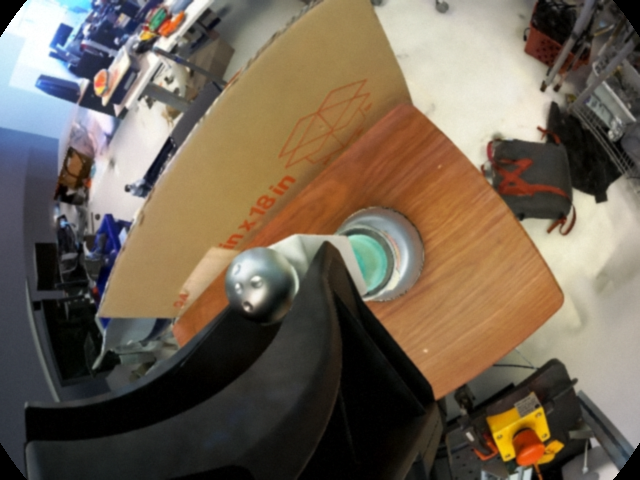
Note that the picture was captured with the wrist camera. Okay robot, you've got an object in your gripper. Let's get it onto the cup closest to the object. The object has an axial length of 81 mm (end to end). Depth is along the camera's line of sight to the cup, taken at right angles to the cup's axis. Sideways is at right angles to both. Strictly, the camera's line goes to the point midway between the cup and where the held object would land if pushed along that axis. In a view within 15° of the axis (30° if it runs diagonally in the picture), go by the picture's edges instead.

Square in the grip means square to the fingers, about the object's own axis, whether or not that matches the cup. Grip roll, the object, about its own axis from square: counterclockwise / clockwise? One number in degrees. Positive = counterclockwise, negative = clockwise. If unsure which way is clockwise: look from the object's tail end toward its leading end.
-1
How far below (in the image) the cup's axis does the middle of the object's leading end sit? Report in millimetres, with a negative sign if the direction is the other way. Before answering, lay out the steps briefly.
Leading end at [331, 274], cup at [332, 273]
Gap along the axis ≈ 3.0 mm
Pushed straight on, it lands at [332, 273]
Its miss has a component of 0.3 px toward the bottom of the picture
Scale that way ≈ 1.68 px/mm
Offset = 0.3 / 1.68 = 0.2 mm
Answer: 0.2
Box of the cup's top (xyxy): [303, 241, 363, 304]
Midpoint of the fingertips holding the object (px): [297, 260]
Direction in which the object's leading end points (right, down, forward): [0.39, 0.06, 0.92]
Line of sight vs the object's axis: 21 degrees
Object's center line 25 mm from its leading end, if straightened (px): [314, 280]
